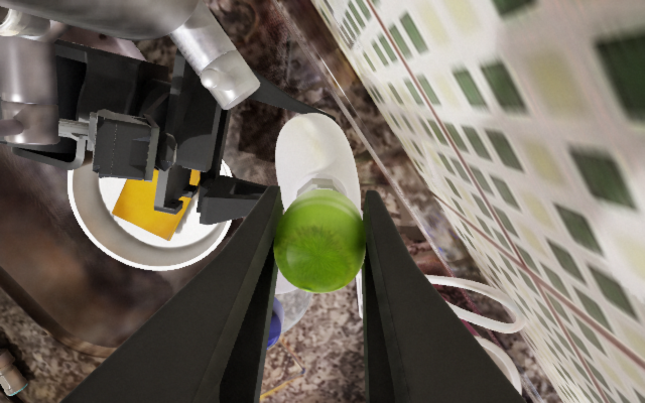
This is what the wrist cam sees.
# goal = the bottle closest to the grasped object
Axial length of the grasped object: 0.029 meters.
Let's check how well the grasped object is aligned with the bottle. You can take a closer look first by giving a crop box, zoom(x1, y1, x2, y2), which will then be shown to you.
zoom(250, 150, 390, 290)
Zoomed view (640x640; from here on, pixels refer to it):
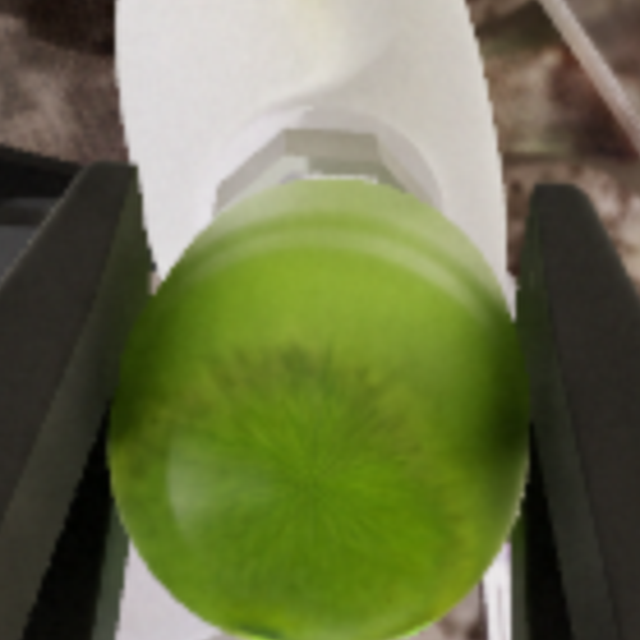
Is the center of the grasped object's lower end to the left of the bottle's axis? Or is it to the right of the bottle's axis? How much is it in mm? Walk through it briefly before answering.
Leading end at (332, 357), bottle at (324, 272)
Gap along the axis ≈ 23.2 mm
Pushed straight on, it lands at (328, 269)
Its miss has a component of 4.5 px to the right
Scale that way ≈ 11.81 px/mm
Offset = 4.5 / 11.81 = 0.4 mm
Answer: right, 0.4 mm
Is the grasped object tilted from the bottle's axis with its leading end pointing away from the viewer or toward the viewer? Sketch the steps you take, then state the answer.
Leading end at (332, 357)
20 mm back along its center line: (319, 438)
If it were straight, that would be at (337, 462)
The difference has a component of 24.1 px toward the viewer
At about 15.42 px/mm, that's 24.1 / 15.42 = 1.6 mm
Its rear end leans asin(1.6 / 20) = 5° that way, so its leading end points away from the viewer
Answer: away
